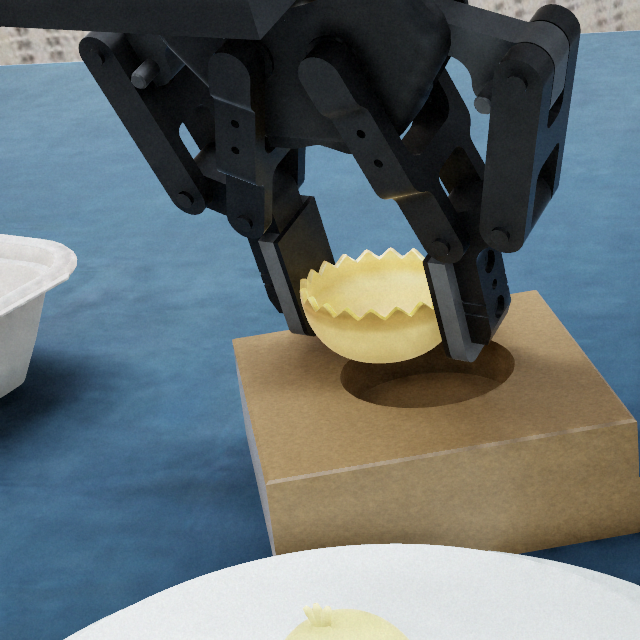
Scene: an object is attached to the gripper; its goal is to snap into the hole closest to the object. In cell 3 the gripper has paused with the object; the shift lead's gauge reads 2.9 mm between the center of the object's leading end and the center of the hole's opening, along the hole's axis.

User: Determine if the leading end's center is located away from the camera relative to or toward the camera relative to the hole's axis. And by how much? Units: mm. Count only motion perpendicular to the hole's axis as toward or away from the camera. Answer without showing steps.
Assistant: 12.1 mm away
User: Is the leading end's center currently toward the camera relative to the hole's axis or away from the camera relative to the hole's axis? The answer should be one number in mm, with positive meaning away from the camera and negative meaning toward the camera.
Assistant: 12.1
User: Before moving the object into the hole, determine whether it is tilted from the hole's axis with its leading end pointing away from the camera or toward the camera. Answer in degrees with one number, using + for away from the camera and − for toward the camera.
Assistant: 1
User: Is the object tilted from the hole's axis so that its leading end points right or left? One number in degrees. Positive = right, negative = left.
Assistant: -1
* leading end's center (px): (386, 345)
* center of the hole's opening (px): (426, 368)
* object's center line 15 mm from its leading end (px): (382, 298)
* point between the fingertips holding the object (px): (391, 315)
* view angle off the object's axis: 65°
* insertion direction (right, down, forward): [0.11, 0.92, 0.38]
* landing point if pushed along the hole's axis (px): (387, 354)
